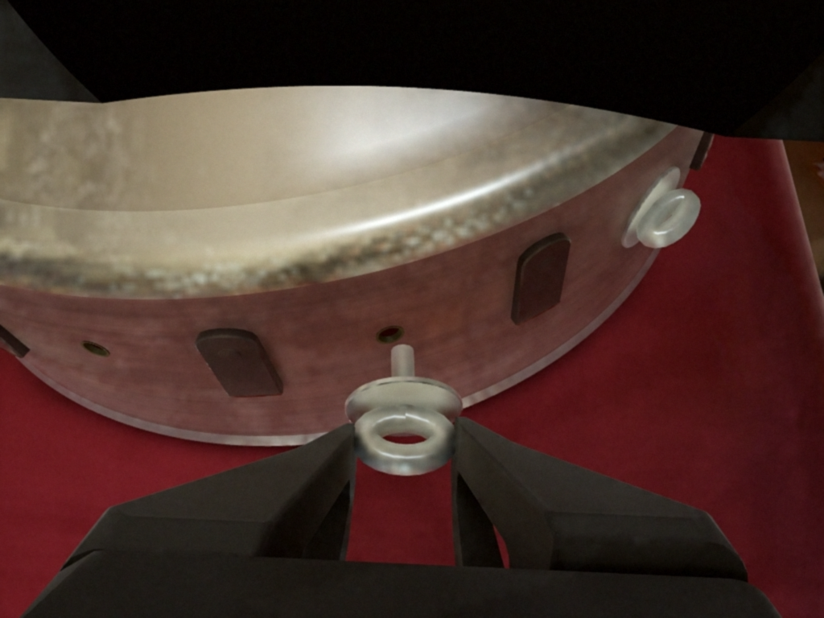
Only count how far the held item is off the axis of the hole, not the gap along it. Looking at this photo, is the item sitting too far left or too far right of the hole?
It's sitting too far right.

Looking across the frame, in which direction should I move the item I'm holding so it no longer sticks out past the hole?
To the left.

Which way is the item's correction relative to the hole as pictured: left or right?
Left

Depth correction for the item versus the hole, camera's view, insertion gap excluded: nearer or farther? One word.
farther

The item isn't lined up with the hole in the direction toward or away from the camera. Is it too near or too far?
Too near

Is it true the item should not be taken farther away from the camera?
No

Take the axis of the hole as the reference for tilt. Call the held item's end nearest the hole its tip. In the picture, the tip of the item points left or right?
right

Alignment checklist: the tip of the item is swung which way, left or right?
right

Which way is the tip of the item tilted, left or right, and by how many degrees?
Right, 12.5 degrees

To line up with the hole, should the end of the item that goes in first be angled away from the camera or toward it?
toward

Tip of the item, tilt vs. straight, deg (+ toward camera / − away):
-3.1°

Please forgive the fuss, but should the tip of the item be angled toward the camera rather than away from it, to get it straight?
Yes
